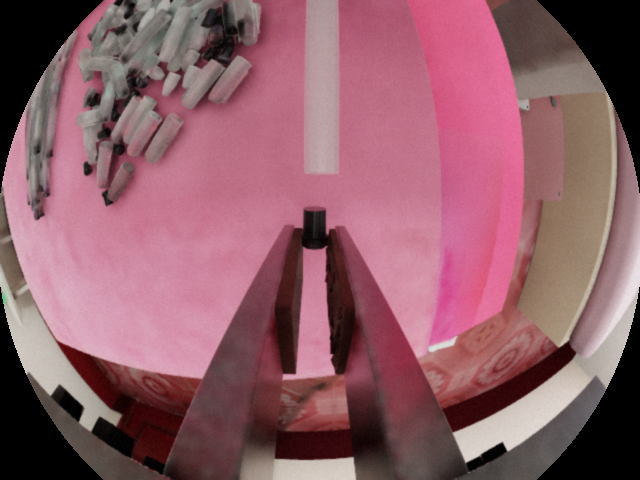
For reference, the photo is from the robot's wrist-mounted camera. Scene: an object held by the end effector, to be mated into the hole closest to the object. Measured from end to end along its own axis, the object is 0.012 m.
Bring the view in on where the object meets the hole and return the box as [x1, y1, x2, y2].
[270, 140, 400, 270]
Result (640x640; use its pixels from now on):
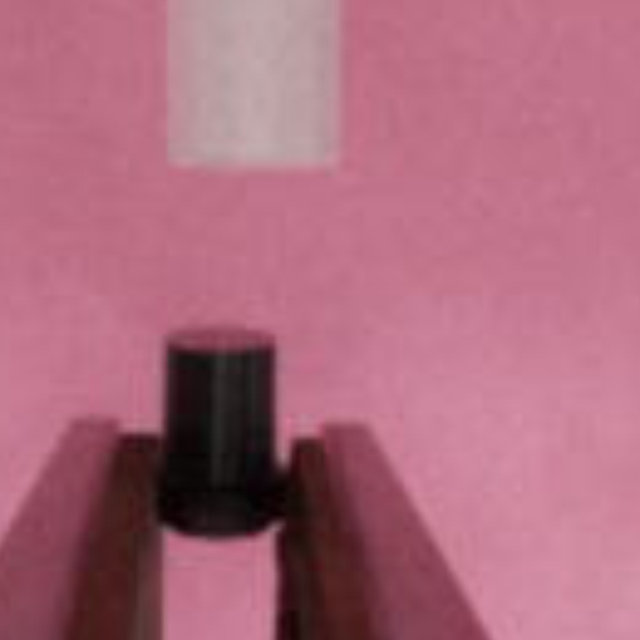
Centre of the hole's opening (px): [252, 162]
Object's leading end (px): [220, 338]
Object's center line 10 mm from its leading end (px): [219, 491]
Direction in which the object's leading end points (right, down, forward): [0.01, -0.93, -0.36]
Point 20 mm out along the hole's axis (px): [250, 493]
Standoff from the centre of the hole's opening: 11 mm
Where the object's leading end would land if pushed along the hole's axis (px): [220, 159]
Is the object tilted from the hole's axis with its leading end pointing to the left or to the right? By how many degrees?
0°
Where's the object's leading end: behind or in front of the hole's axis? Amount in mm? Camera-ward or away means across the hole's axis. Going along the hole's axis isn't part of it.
Can't tell exactly from this view: probably between 7 mm in front and 10 mm behind. I'd look again from closer, or from another side.
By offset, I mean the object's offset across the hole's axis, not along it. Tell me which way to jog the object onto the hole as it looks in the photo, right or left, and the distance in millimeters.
Right, 2 millimeters
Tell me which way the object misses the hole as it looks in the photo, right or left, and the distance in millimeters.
Left, 2 millimeters
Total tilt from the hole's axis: 0°
